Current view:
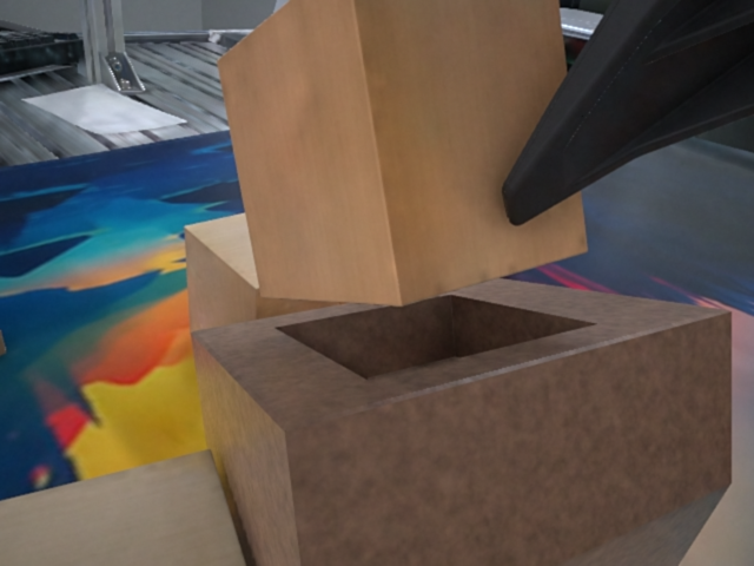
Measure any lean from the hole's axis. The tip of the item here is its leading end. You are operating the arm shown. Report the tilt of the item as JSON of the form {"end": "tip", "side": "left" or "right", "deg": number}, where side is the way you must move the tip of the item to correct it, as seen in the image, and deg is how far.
{"end": "tip", "side": "left", "deg": 4}
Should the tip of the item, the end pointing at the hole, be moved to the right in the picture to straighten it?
No
